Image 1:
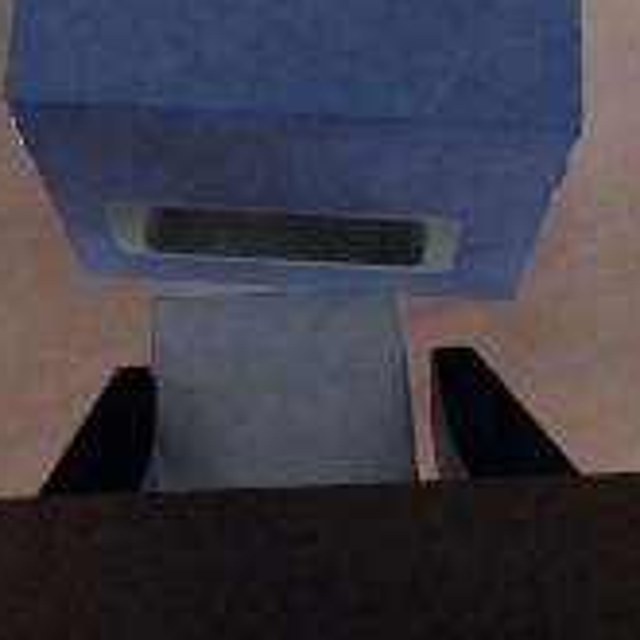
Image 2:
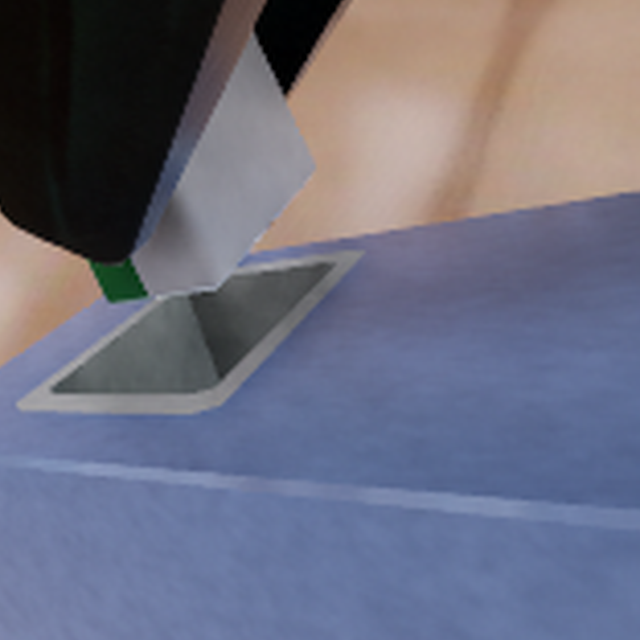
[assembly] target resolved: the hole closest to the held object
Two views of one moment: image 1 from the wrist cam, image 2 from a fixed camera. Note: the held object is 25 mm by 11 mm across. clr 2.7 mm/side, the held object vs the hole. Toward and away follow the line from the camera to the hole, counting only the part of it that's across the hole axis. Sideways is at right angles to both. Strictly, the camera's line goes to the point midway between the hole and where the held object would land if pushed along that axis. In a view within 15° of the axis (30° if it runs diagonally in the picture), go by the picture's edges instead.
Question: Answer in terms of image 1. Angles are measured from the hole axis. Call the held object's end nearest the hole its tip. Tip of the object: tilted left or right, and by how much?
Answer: Left by 7°
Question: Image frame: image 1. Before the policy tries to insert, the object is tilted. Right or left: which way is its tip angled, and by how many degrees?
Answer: Left, 7 degrees
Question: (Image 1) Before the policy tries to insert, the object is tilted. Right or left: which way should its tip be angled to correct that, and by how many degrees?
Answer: Right, 7 degrees
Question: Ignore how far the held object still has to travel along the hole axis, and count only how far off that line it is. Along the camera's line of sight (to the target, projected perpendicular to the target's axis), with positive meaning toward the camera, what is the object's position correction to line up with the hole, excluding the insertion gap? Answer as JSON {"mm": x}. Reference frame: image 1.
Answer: {"mm": -5.1}
